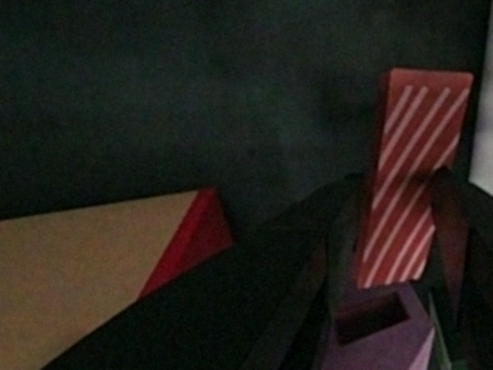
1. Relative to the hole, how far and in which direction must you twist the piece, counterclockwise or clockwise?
Twist it 6° counterclockwise.
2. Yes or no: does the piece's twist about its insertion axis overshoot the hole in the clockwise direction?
Yes
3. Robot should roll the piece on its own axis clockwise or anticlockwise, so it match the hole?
anticlockwise
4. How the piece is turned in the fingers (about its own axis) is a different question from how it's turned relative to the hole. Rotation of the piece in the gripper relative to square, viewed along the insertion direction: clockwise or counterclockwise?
Counterclockwise
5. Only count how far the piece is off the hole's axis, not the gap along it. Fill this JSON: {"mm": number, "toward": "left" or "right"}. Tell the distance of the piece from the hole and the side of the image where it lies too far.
{"mm": 4.3, "toward": "right"}
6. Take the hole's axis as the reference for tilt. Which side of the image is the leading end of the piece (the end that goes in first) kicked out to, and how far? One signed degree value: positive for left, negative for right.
4°
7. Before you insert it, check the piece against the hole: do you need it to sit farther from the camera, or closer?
Closer
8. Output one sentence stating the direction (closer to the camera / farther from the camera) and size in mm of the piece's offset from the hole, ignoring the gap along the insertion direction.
The piece is 1.7 mm farther from the camera.
